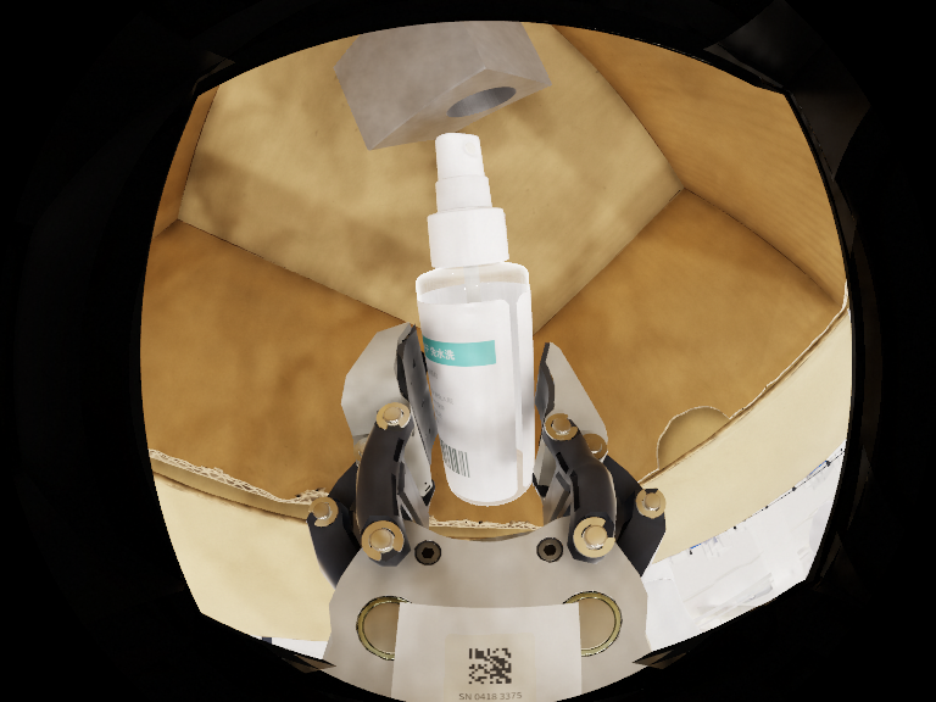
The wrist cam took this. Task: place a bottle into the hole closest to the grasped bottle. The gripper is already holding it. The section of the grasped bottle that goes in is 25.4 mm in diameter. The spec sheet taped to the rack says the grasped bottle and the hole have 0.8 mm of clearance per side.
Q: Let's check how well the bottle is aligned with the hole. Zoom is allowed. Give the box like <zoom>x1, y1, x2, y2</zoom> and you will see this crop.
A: <zoom>230, 10, 650, 430</zoom>
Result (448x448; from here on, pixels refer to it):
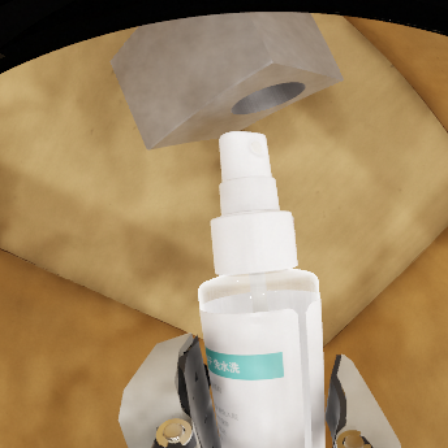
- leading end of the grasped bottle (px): [242, 135]
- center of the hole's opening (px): [268, 98]
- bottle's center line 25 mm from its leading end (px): [250, 208]
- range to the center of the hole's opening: 13.0 cm
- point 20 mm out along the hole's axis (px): [289, 148]
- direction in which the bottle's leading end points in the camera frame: [-0.10, -0.93, -0.34]
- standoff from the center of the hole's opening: 12 mm
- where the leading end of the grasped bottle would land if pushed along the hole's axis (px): [228, 105]
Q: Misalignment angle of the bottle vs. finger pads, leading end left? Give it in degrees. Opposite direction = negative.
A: +3
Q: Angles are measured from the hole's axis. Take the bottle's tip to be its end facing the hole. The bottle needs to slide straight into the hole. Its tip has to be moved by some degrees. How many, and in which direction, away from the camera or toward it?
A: 7 degrees, toward the camera.
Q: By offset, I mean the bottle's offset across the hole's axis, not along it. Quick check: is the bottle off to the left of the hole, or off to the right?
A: It's off to the left.
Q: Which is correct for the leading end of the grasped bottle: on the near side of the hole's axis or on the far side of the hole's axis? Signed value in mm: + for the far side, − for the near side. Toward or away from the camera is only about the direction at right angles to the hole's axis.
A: -9
